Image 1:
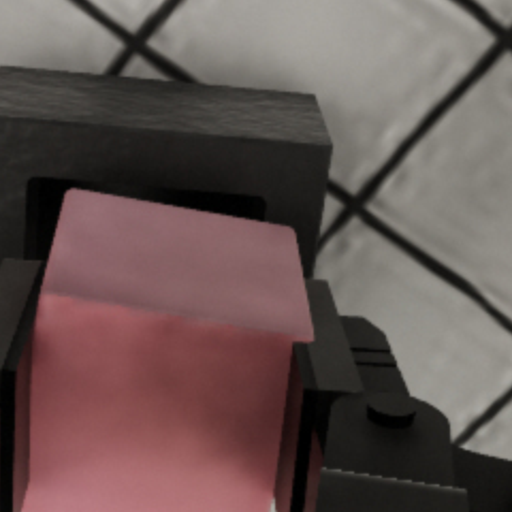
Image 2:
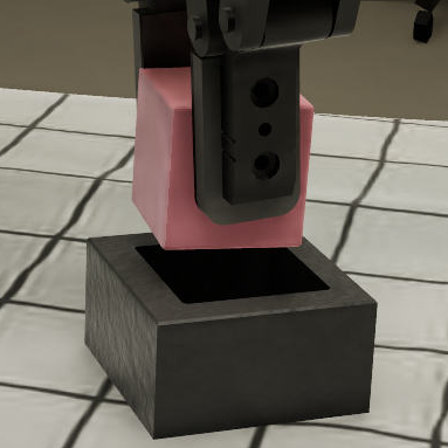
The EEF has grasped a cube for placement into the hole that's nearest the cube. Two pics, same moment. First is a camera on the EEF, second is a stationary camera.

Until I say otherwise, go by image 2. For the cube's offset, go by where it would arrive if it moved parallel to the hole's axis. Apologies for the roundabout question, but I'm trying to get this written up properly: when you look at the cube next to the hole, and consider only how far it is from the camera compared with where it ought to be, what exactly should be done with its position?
Move it closer to the camera
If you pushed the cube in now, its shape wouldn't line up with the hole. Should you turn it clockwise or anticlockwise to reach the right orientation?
Turn it anticlockwise.
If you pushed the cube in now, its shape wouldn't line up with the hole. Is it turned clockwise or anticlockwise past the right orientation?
It's turned clockwise past it.
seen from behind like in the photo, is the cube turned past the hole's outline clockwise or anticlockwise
clockwise
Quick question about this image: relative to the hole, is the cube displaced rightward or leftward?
It's displaced leftward.
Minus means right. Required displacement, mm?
-4 mm
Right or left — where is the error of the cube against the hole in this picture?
Left
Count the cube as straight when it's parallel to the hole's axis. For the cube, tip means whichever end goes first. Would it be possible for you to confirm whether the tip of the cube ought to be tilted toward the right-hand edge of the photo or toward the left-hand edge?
It ought to be tilted toward the right-hand edge.
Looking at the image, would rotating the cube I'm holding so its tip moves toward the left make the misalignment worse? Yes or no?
Yes
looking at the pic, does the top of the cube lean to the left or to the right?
right
